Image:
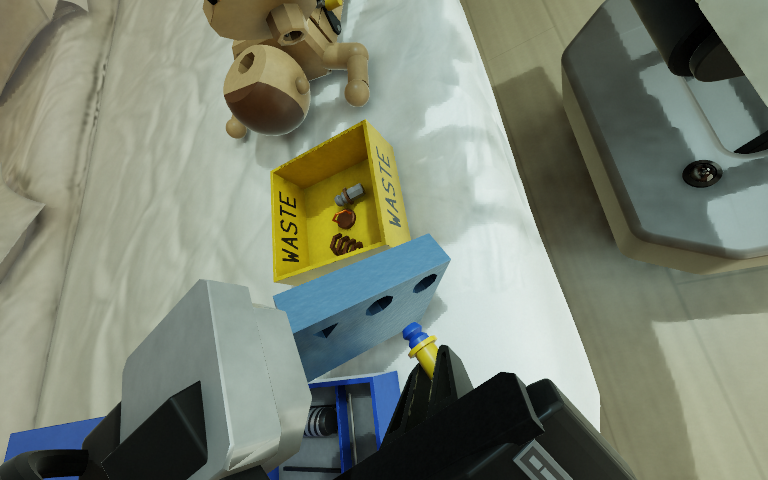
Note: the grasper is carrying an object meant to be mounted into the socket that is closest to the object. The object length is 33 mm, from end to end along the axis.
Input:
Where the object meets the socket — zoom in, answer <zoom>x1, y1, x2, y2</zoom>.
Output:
<zoom>340, 270, 460, 390</zoom>
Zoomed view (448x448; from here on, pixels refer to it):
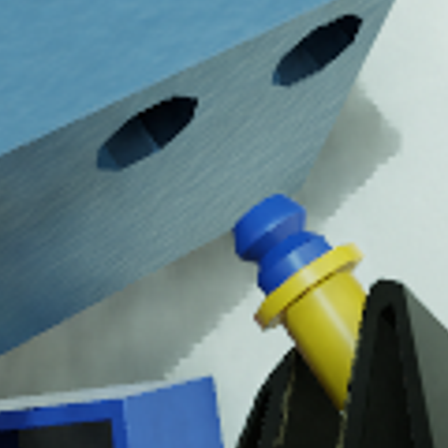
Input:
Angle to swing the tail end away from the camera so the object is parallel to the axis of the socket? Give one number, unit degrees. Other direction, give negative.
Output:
-3
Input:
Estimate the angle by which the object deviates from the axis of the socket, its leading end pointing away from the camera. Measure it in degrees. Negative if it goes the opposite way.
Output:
-3
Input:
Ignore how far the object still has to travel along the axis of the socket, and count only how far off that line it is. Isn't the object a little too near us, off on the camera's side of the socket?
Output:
No
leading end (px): [257, 212]
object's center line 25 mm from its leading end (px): [348, 343]
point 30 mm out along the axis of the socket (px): [242, 283]
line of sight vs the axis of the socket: 70°
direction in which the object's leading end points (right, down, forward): [-0.54, -0.71, 0.45]
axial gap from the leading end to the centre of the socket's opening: 2.08 cm
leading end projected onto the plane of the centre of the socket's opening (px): [191, 113]
